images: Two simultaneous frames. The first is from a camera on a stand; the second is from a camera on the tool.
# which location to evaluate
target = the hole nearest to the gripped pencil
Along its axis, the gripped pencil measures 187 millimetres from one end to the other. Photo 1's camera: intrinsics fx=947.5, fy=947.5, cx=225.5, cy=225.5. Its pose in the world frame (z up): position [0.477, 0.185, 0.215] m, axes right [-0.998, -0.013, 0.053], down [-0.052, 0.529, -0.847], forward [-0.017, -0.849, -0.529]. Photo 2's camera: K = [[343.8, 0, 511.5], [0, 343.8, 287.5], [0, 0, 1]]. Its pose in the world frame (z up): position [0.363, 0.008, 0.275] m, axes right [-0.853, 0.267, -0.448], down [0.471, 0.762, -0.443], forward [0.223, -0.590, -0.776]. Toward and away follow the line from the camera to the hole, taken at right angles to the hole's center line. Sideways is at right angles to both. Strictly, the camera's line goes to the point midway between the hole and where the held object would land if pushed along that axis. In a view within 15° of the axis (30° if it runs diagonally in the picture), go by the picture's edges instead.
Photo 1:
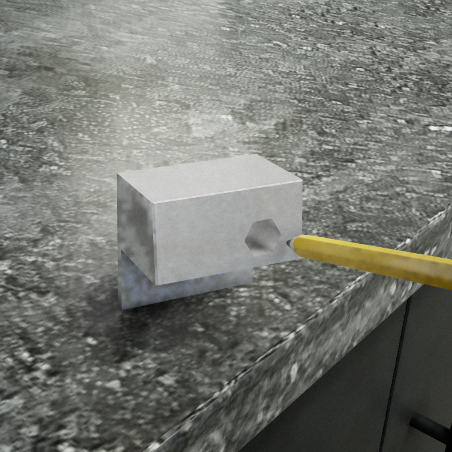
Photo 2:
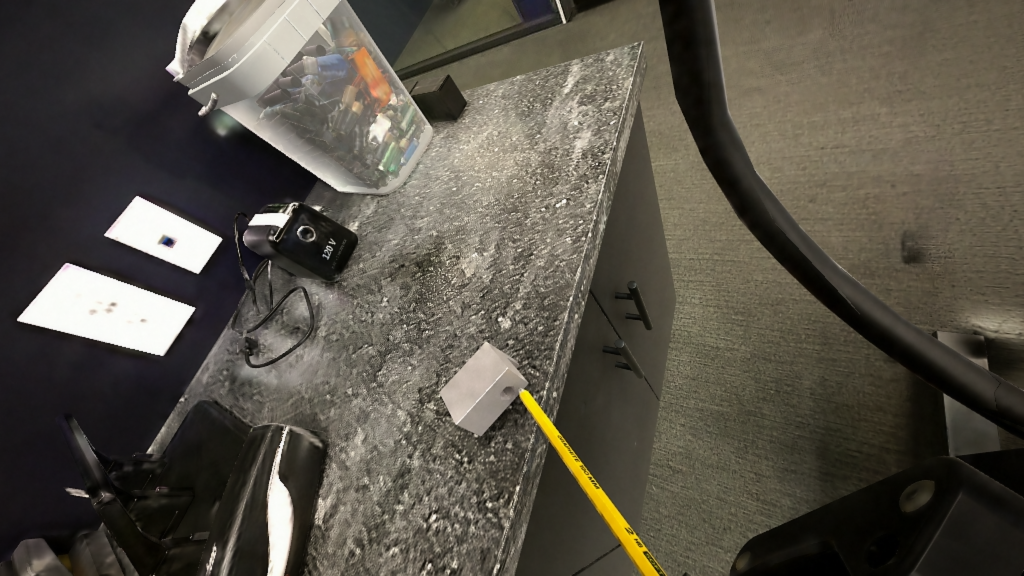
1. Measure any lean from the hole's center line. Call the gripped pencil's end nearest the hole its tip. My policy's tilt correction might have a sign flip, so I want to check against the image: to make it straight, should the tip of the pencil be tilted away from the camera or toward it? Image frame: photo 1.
The tip should be tilted toward the camera.
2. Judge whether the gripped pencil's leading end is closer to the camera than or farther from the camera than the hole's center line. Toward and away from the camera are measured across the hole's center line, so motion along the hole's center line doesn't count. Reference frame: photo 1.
farther
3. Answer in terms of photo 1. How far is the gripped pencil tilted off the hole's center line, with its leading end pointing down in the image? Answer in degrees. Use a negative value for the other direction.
11
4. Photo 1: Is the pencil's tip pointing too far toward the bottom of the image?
Yes
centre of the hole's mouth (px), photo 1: [262, 237]
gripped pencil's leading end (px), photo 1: [288, 242]
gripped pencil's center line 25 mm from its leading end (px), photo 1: [324, 249]
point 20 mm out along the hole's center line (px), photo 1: [290, 257]
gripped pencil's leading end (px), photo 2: [518, 387]
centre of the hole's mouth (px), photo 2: [507, 393]
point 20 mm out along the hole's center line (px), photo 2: [521, 411]
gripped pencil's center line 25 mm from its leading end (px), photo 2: [532, 406]
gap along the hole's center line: 2.1 mm
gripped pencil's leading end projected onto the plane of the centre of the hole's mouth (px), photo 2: [517, 385]
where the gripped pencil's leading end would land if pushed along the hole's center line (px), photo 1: [285, 240]
